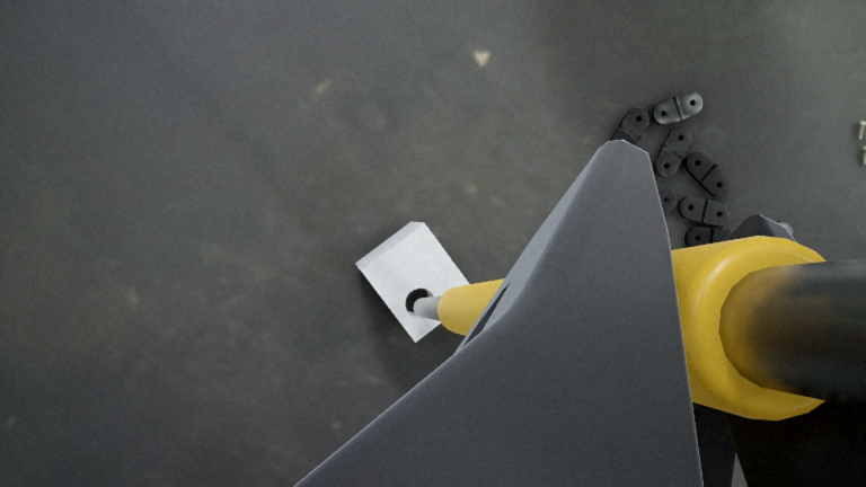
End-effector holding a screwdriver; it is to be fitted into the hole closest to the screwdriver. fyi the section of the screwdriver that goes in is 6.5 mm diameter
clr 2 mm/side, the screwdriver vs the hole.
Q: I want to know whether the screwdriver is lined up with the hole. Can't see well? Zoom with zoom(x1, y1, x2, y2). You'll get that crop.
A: zoom(370, 240, 490, 360)
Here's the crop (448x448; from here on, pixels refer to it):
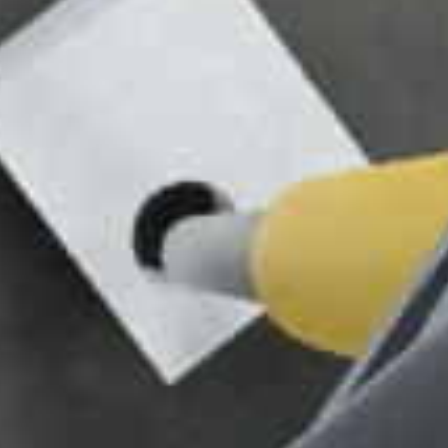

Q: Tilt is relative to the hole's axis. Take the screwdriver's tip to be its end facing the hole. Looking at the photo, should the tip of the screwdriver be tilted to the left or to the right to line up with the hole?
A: To the left.

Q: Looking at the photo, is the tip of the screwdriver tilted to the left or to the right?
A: To the right.

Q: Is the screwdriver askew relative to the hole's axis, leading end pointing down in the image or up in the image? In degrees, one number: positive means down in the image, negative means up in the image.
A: 7

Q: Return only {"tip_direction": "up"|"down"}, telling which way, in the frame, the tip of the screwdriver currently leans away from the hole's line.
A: {"tip_direction": "down"}

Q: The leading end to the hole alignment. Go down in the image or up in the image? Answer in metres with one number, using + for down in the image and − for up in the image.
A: -0.0005
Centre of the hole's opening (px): (188, 237)
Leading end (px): (196, 253)
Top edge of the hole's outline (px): (187, 179)
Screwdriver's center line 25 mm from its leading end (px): (223, 254)
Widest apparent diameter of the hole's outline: 116 px
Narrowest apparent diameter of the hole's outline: 111 px
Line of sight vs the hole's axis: 10°
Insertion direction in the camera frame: [-0.15, -0.04, 0.99]
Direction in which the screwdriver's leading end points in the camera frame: [-0.10, 0.08, 0.99]

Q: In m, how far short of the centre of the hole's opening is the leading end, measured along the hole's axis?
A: Can't tell exactly when looking along the axis: probably 0.0000 to 0.0280 m. A look from the side would settle it.
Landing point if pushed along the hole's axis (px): (185, 242)
